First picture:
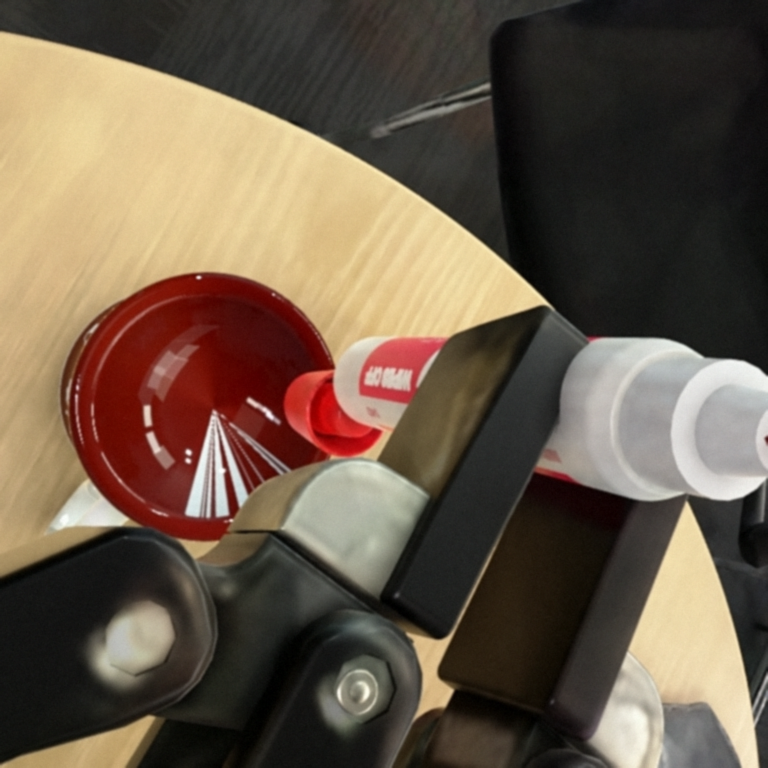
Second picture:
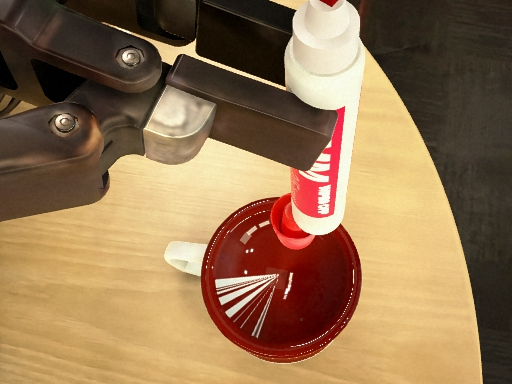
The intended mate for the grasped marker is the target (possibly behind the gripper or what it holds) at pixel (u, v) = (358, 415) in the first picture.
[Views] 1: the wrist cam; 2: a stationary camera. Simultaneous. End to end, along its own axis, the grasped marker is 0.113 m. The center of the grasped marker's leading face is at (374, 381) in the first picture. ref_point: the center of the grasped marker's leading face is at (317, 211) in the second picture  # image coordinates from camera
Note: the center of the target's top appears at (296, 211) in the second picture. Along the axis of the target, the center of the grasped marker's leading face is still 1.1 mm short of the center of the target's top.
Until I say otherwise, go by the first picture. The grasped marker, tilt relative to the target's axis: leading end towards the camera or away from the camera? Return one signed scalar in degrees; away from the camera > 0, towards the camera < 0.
4
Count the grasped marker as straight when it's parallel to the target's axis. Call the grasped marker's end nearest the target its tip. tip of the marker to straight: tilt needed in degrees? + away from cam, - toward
-4°
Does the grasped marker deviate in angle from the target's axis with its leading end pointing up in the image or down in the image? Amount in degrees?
up, 1 degree
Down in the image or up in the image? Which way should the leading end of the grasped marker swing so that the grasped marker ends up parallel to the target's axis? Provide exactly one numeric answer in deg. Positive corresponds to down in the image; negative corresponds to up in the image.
1
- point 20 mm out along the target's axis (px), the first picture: (398, 423)
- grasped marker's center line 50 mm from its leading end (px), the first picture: (483, 396)
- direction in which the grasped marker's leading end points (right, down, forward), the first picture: [-0.33, -0.05, 0.94]
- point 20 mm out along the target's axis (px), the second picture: (296, 193)
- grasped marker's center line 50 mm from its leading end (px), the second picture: (320, 145)
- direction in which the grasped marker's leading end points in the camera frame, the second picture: [0.09, 0.39, 0.92]
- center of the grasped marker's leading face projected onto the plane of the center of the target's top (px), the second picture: (317, 212)
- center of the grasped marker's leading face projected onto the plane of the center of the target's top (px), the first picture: (372, 381)
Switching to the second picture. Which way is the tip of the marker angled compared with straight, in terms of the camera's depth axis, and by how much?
Toward the camera, 4°
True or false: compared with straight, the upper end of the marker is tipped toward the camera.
False
